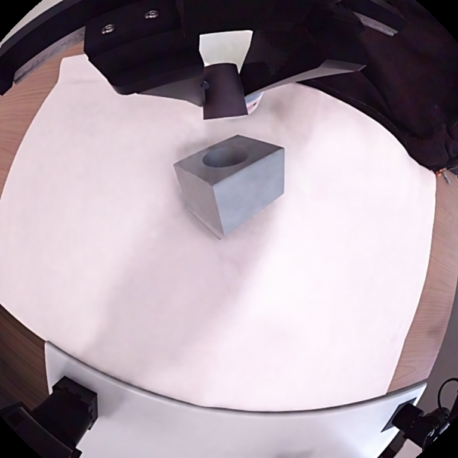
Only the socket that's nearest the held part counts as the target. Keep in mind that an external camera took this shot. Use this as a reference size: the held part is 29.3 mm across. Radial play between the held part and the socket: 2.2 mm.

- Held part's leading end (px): (225, 116)
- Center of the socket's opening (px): (225, 155)
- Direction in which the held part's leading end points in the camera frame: [0.11, 0.83, 0.55]
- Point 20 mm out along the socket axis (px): (221, 129)
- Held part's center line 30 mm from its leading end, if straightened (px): (218, 72)
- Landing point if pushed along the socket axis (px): (231, 154)
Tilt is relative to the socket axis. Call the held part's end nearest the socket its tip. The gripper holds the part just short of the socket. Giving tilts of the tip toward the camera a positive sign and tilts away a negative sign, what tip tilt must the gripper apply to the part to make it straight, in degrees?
-12°
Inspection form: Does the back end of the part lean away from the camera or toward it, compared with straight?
The back end leans 12° away from the camera.
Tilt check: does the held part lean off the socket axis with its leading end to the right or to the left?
Left
